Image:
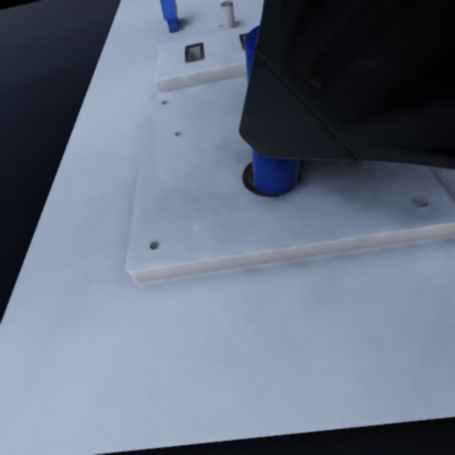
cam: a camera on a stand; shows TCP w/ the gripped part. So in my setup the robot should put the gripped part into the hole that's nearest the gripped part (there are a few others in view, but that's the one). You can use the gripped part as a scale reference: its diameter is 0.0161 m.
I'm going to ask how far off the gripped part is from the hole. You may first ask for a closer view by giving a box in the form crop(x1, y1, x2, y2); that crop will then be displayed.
crop(220, 120, 340, 240)
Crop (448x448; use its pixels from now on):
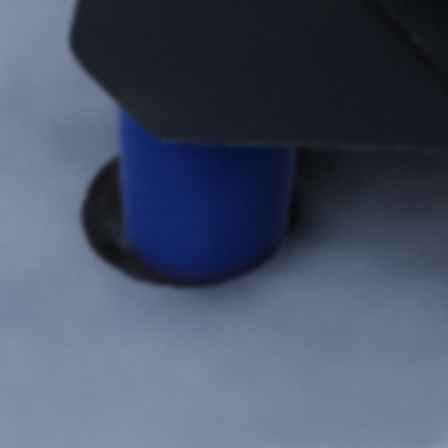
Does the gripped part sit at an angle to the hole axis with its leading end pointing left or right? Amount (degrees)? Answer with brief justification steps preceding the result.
Leading end at (204, 224)
10 mm back along its center line: (206, 149)
If it were straight, that would be at (202, 148)
The difference has a component of 4.0 px right
At about 10.98 px/mm, that's 4.0 / 10.98 = 0.4 mm
Its top leans asin(0.4 / 10) = 2° that way, so its leading end points left
=> 2° left
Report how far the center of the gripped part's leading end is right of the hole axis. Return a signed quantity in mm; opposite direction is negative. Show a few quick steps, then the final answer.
Leading end at (204, 224), hole at (188, 206)
Gap along the axis ≈ 1.4 mm
Pushed straight in, it lands at (205, 233)
Its miss has a component of 16.0 px right
Scale that way ≈ 9.93 px/mm
Offset = 16.0 / 9.93 = 1.6 mm
=> 1.6
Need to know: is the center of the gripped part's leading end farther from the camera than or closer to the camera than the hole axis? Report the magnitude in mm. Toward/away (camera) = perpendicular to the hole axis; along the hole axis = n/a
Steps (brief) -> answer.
Leading end at (204, 224), hole at (188, 206)
Gap along the axis ≈ 1.4 mm
Pushed straight in, it lands at (205, 233)
Its miss has a component of 28.4 px closer to the camera
Scale that way ≈ 7.1 px/mm
Offset = 28.4 / 7.1 = 4.0 mm
=> 4.0 mm closer
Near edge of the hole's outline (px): (190, 269)
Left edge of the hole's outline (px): (104, 212)
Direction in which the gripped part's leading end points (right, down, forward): [0.12, 0.56, 0.82]
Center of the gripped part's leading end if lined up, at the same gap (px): (187, 196)
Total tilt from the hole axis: 2°
